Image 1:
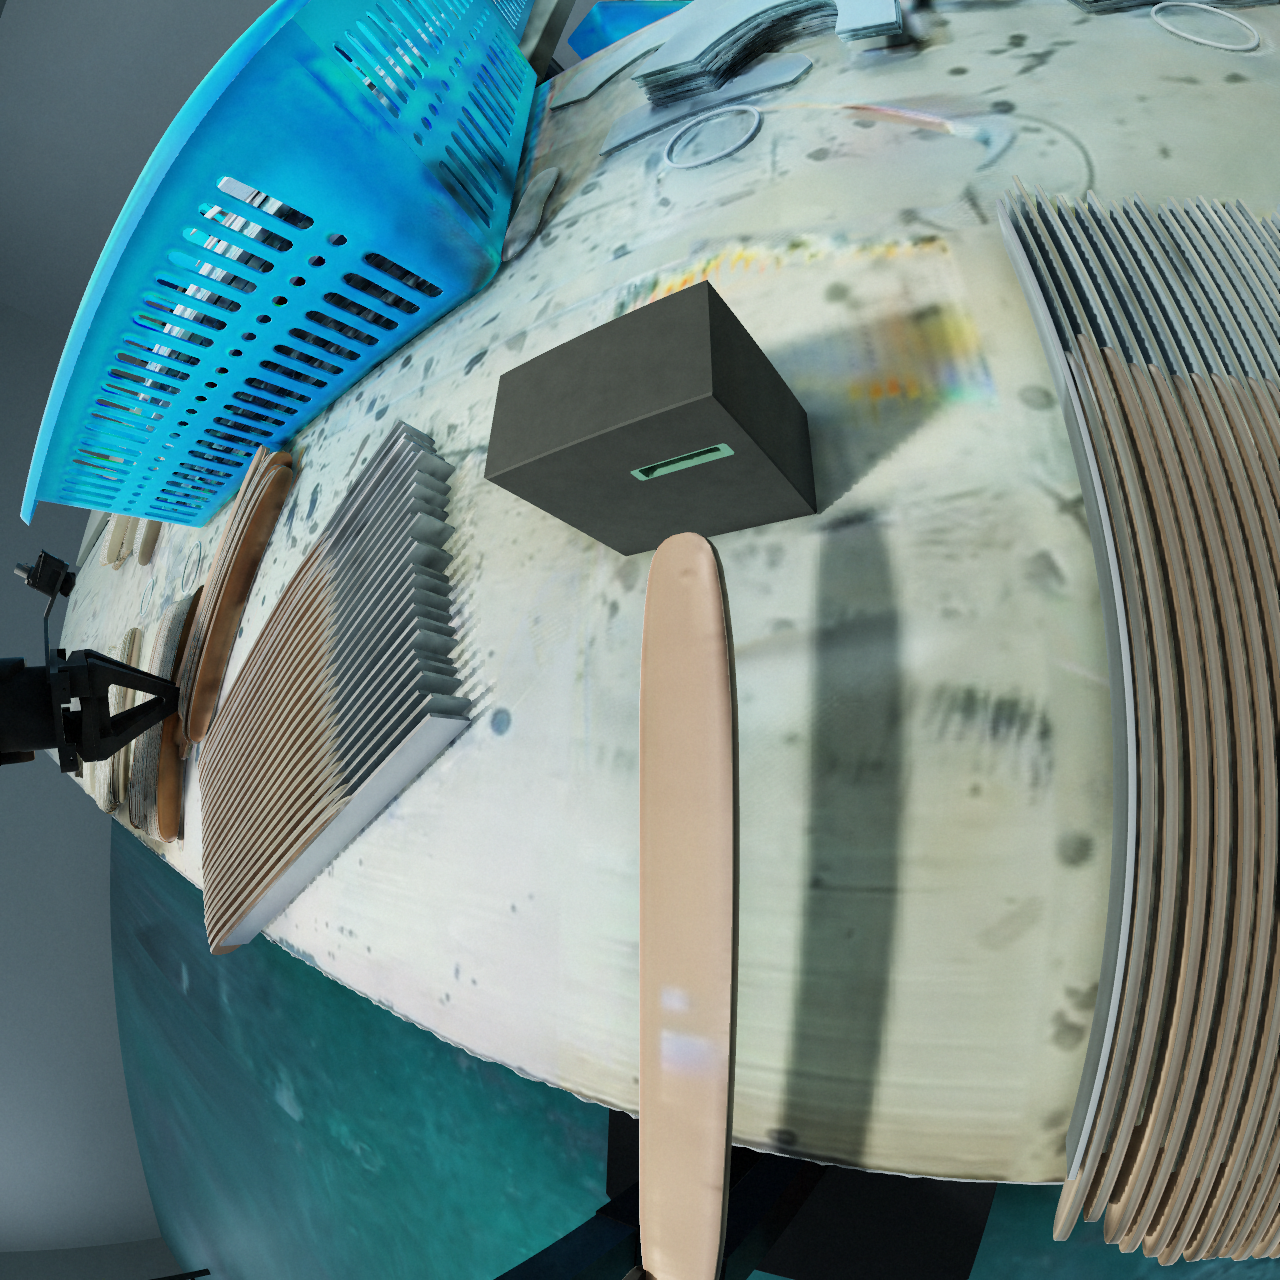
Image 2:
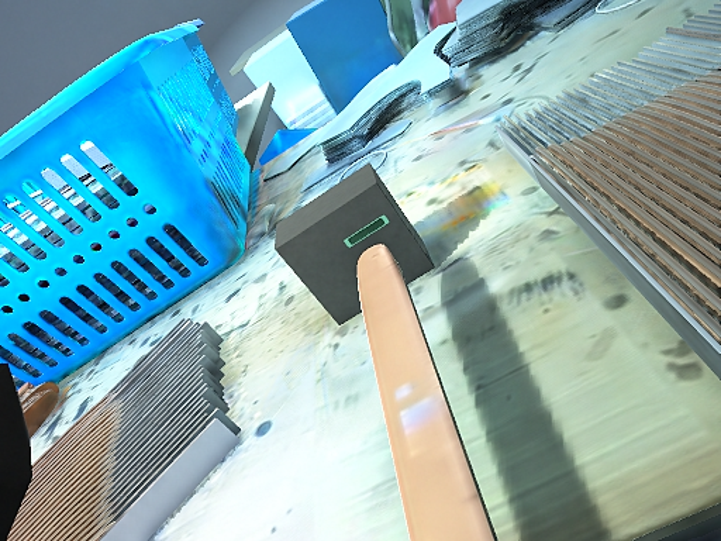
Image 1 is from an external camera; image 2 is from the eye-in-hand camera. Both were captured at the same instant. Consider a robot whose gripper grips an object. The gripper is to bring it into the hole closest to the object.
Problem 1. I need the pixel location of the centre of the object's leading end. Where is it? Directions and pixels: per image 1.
(683, 535)

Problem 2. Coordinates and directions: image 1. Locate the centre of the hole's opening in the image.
(680, 462)

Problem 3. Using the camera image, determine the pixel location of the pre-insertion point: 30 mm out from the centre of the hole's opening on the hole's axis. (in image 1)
(680, 588)

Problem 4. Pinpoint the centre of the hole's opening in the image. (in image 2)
(366, 231)

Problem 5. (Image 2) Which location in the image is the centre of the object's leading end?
(371, 250)

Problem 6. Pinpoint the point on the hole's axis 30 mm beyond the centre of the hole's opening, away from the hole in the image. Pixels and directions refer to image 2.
(373, 258)

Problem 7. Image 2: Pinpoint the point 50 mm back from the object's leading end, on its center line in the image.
(388, 309)

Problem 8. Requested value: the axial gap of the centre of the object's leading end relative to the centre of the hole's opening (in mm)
17.0 mm

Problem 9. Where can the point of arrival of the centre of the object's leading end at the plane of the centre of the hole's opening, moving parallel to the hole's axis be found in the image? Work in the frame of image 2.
(367, 235)

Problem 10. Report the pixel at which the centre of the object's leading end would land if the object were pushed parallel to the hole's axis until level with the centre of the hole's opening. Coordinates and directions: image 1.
(683, 467)

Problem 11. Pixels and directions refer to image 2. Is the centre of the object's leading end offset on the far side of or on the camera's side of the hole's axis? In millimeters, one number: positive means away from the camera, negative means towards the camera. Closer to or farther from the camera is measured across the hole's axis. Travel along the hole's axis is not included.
2.4

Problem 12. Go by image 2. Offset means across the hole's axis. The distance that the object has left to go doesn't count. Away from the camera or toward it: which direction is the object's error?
Away from the camera.

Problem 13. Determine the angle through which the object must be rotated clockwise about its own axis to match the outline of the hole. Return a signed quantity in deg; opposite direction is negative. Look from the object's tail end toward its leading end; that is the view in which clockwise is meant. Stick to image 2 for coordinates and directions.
-2

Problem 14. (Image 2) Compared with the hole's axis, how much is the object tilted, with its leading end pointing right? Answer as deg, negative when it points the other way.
-1

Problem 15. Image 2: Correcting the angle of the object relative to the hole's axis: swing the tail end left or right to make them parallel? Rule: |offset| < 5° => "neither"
neither

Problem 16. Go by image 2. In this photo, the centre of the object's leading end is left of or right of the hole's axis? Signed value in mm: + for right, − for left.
0.2

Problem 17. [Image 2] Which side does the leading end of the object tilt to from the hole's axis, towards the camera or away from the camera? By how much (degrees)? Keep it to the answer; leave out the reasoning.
Towards, 3°

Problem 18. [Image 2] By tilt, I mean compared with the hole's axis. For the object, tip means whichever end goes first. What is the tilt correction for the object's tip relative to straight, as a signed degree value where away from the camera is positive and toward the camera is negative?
+3°

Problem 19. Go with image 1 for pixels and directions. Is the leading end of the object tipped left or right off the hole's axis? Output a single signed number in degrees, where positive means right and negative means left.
-2

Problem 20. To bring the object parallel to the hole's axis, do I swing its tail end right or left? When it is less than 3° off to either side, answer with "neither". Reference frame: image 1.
neither
